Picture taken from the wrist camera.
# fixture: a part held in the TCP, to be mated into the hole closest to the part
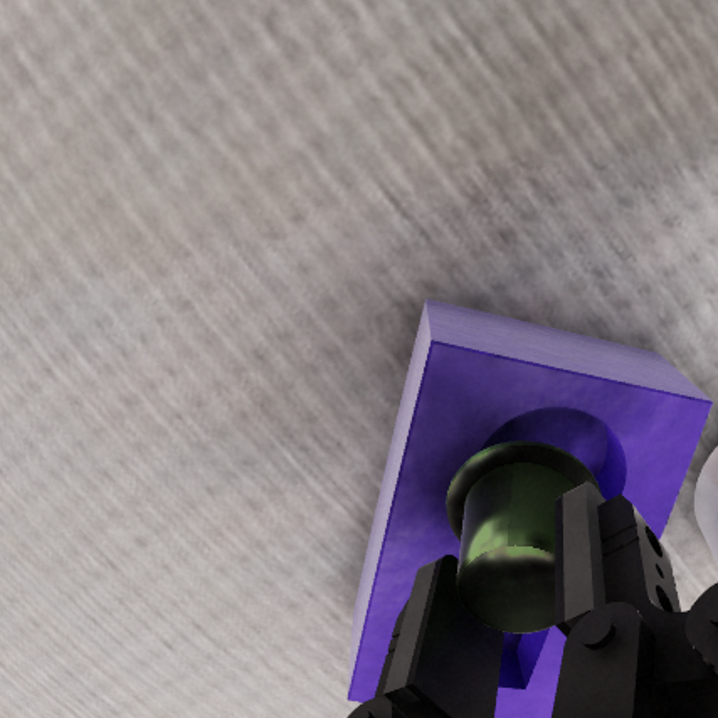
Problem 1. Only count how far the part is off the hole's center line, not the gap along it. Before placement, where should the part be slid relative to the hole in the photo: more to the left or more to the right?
It should be slid more to the right.

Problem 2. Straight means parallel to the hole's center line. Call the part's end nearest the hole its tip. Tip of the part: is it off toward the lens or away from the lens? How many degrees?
Toward the lens, 2°

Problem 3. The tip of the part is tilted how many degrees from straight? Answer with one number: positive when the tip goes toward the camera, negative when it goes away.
+2°

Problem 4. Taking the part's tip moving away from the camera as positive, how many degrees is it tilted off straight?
-2°

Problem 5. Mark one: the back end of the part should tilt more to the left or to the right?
right

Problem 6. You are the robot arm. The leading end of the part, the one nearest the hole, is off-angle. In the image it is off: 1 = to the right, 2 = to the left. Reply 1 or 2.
1

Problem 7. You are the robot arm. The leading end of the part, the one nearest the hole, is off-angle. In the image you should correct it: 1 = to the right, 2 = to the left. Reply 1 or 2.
2
